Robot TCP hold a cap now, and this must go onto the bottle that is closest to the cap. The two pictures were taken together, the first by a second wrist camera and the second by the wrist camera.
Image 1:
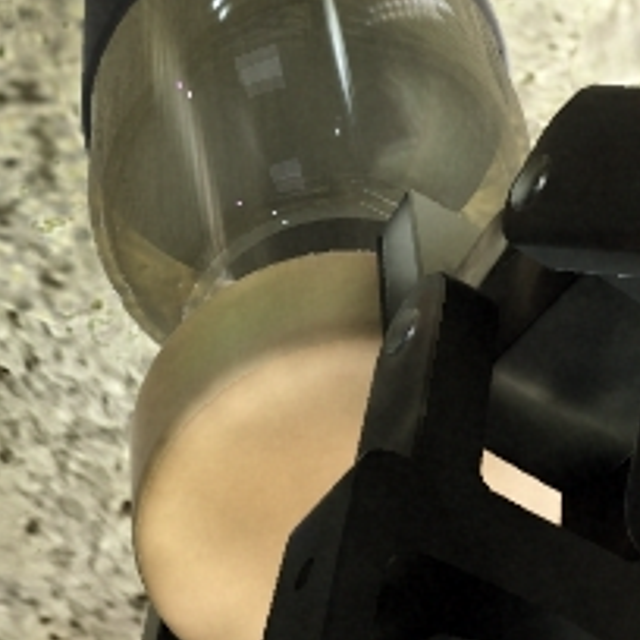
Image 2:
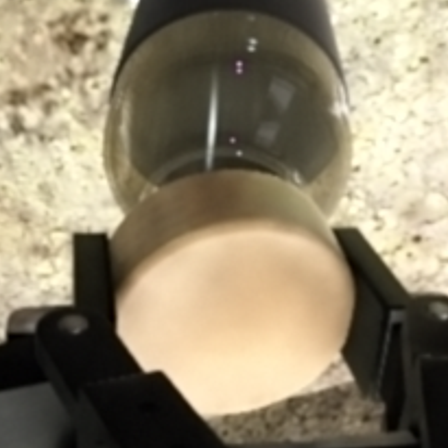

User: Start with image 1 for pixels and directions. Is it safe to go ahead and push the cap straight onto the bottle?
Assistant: No. Swing the cap's rear end 4 deg to the left and 11 deg away from the viewer, pivoting on its leading end. Shift the cap 2 mm to the right and 1 mm away from the viewer. Then guide it straight on.
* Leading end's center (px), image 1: (333, 429)
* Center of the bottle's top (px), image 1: (335, 330)
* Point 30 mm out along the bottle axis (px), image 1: (364, 496)
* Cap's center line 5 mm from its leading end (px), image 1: (339, 451)
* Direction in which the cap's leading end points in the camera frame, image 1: [-0.19, -0.50, 0.84]
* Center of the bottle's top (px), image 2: (223, 222)
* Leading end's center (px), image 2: (217, 266)
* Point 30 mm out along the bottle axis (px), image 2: (217, 309)
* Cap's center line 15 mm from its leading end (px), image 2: (229, 310)
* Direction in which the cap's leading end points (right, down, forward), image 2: [-0.01, -0.51, 0.86]
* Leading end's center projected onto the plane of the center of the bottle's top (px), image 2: (221, 213)
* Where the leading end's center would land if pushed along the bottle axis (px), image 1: (316, 327)
